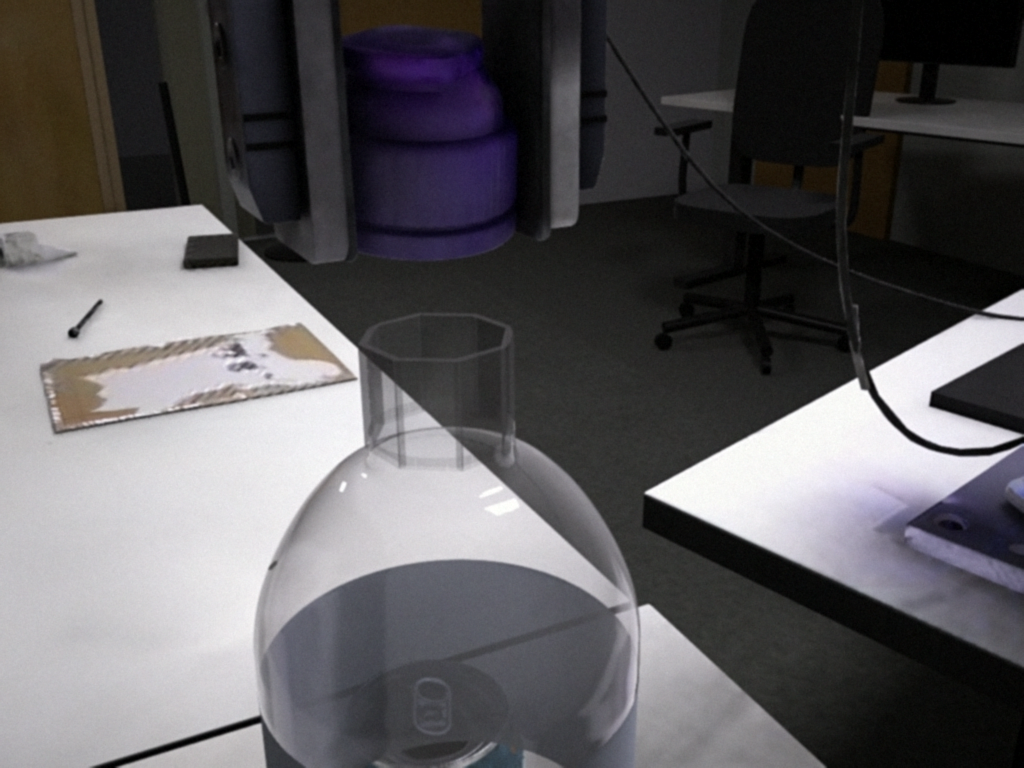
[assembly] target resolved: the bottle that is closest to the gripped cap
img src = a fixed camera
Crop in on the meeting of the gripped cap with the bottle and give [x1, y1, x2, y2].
[230, 0, 700, 470]
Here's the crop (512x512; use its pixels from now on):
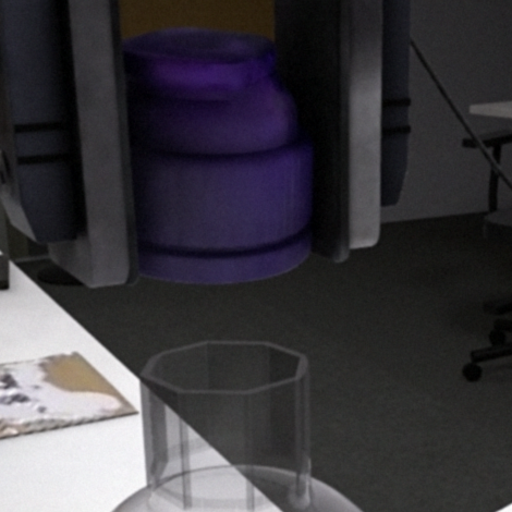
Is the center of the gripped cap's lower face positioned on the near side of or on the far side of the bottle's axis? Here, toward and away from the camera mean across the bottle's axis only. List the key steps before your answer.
Leading end at (202, 243), bottle at (225, 365)
Gap along the axis ≈ 19.5 mm
Pushed straight on, it lands at (207, 368)
Its miss has a component of 3.1 px to the near side
Scale that way ≈ 2.11 px/mm
Offset = 3.1 / 2.11 = 1.5 mm
Answer: Near side
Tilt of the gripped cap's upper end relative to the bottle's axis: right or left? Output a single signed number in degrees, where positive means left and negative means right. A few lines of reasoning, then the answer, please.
Leading end at (202, 243)
20 mm back along its center line: (203, 105)
If it were straight, that would be at (196, 102)
The difference has a component of 6.9 px right
At about 7.22 px/mm, that's 6.9 / 7.22 = 1.0 mm
Its upper end leans asin(1.0 / 20) = 3° that way, so its leading end points left
Answer: -3
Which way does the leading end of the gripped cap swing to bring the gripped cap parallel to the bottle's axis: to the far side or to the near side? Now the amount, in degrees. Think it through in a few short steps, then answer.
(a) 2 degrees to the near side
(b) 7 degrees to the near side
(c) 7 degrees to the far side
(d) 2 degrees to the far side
If it were straight, the gripped cap would be seen about 77° from end-on
It's seen about 70° from end-on
Its upper end leans 77 - 70 = 7° to the near side, so its leading end points to the far side
Answer: b
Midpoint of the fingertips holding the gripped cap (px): (214, 259)
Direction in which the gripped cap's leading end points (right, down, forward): [-0.05, 0.87, 0.49]
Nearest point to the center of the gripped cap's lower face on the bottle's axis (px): (220, 240)
